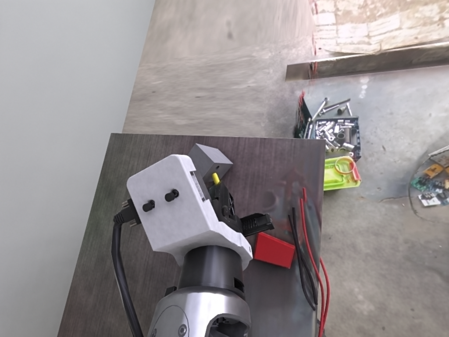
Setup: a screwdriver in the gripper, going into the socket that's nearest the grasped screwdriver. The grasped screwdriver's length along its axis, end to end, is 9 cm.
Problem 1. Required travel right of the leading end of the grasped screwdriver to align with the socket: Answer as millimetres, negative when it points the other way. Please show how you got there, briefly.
Leading end at (213, 173), socket at (217, 167)
Gap along the axis ≈ 3.6 mm
Pushed straight in, it lands at (212, 172)
Its miss has a component of 6.4 px left
Scale that way ≈ 0.63 px/mm
Offset = 6.4 / 0.63 = 10.2 mm
Answer: +10.2
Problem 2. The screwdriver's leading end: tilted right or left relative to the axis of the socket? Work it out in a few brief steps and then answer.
Leading end at (213, 173)
10 mm back along its center line: (216, 179)
If it were straight, that would be at (218, 178)
The difference has a component of 2.4 px left
At about 0.65 px/mm, that's 2.4 / 0.65 = 3.7 mm
Its back end leans asin(3.7 / 10) = 22° that way, so its leading end points right
Answer: Right
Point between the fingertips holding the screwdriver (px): (218, 182)
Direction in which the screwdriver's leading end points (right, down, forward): [-0.37, -0.91, 0.18]
